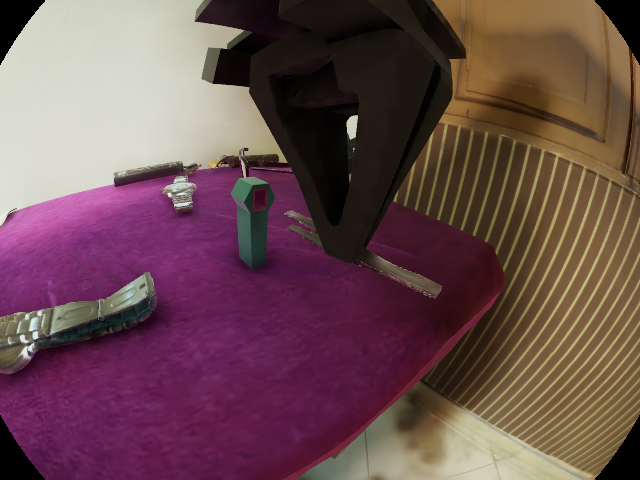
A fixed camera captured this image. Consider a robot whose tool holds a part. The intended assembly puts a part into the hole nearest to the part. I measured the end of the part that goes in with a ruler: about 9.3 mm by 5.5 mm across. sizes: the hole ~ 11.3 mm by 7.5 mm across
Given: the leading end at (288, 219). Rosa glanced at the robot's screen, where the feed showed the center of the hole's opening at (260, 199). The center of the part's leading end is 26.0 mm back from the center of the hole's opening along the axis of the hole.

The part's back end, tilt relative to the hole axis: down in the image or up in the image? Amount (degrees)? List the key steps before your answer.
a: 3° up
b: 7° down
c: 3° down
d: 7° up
Leading end at (288, 219)
50 mm back along its center line: (367, 258)
If it were straight, that would be at (364, 263)
The difference has a component of 5.8 px up in the image
At about 2.55 px/mm, that's 5.8 / 2.55 = 2.3 mm
Its back end leans asin(2.3 / 50) = 3° that way, so its leading end points down in the image
So: a

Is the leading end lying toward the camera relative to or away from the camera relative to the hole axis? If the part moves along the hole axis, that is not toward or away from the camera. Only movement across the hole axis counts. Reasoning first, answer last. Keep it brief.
Leading end at (288, 219), hole at (260, 199)
Gap along the axis ≈ 26.0 mm
Pushed straight in, it lands at (262, 204)
Its miss has a component of 4.2 px away from the camera
Scale that way ≈ 1.37 px/mm
Offset = 4.2 / 1.37 = 3.1 mm
So: away

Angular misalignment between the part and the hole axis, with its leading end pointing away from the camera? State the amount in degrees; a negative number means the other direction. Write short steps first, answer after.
Leading end at (288, 219)
50 mm back along its center line: (367, 258)
If it were straight, that would be at (364, 263)
The difference has a component of 0.9 px away from the camera
At about 1.15 px/mm, that's 0.9 / 1.15 = 0.8 mm
Its back end leans asin(0.8 / 50) = 1° that way, so its leading end points toward the camera
So: -1
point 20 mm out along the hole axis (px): (279, 210)
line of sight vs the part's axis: 44°
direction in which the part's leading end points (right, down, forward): [-0.70, -0.36, 0.61]
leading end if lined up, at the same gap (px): (285, 214)
